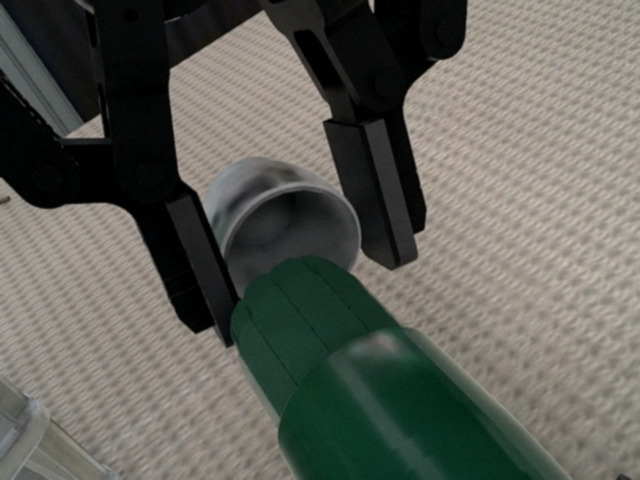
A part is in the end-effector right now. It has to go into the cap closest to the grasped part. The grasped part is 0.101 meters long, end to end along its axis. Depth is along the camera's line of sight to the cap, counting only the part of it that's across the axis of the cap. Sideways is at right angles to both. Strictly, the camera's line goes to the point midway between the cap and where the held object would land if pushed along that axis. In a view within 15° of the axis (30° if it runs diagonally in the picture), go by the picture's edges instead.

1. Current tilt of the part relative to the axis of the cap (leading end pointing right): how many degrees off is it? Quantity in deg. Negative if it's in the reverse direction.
-1

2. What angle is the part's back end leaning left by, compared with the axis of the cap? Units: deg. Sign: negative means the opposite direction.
-1

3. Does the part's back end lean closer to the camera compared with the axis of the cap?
No

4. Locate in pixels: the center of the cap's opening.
[293, 254]

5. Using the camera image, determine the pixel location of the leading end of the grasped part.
[289, 308]

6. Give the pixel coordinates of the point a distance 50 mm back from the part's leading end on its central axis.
[416, 472]

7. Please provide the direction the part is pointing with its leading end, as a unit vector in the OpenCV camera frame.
[-0.48, -0.51, 0.71]

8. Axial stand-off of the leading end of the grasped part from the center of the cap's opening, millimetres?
17 mm

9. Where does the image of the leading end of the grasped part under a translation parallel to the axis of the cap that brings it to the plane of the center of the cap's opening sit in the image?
[264, 274]

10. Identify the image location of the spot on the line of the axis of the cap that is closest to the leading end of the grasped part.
[321, 286]
